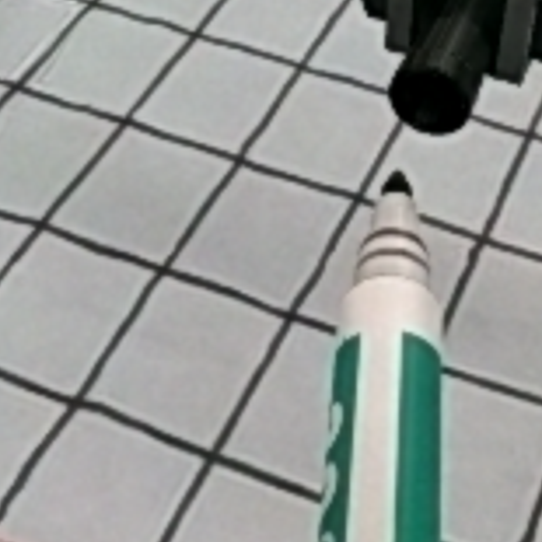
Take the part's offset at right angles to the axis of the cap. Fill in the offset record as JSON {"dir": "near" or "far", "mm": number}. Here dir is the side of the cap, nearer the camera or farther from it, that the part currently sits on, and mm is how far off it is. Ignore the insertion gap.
{"dir": "near", "mm": 2.3}
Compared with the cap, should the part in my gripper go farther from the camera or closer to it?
It should go farther from the camera.
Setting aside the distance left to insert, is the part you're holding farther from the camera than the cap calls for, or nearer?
Nearer
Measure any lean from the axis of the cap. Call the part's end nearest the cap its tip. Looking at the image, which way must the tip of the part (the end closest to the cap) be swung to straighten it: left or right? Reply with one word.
right
